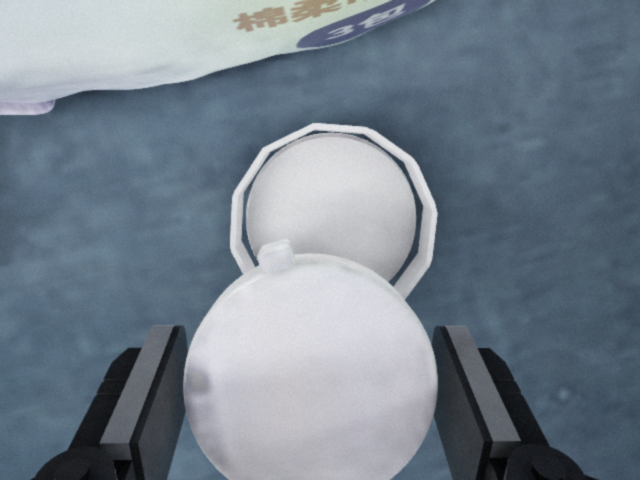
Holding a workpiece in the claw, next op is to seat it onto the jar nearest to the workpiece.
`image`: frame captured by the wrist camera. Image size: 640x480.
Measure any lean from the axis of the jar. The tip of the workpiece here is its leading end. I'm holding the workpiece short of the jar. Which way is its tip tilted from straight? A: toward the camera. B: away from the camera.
B

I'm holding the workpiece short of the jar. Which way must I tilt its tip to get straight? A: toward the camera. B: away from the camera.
A

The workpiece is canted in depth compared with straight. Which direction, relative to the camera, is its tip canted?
Away from the camera

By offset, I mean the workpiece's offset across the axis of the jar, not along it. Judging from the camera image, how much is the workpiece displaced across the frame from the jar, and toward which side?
7 mm toward the left

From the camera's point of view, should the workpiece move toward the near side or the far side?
Toward the near side.

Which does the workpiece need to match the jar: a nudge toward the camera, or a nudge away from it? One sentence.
It needs a nudge toward the camera.

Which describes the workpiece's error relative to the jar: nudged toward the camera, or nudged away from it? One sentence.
It's nudged away from the camera.
